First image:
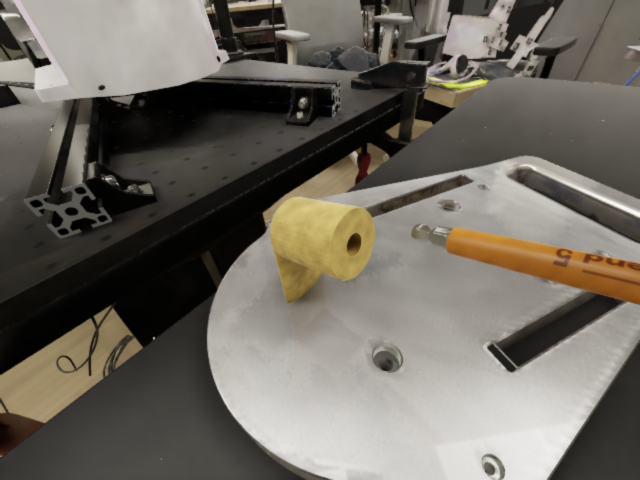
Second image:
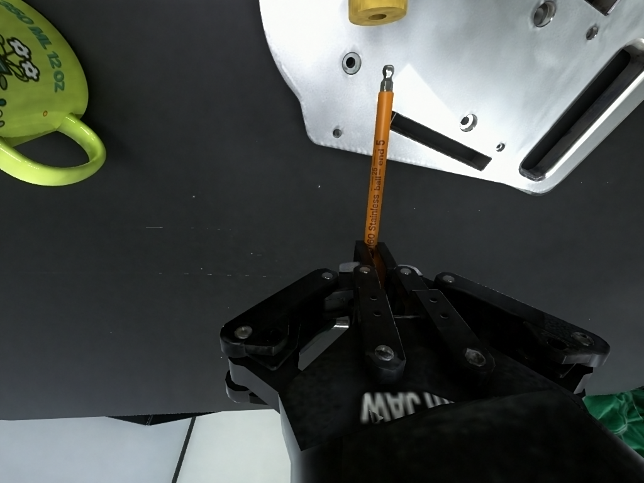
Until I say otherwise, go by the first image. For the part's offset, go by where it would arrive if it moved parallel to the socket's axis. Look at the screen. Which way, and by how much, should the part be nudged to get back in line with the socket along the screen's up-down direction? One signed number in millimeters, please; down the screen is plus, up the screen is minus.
+9.0 mm
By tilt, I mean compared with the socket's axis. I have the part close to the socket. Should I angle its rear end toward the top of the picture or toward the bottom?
Top
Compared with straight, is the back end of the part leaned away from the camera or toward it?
Toward the camera
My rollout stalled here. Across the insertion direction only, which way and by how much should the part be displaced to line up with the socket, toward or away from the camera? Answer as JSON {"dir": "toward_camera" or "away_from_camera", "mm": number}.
{"dir": "away_from_camera", "mm": 1.5}
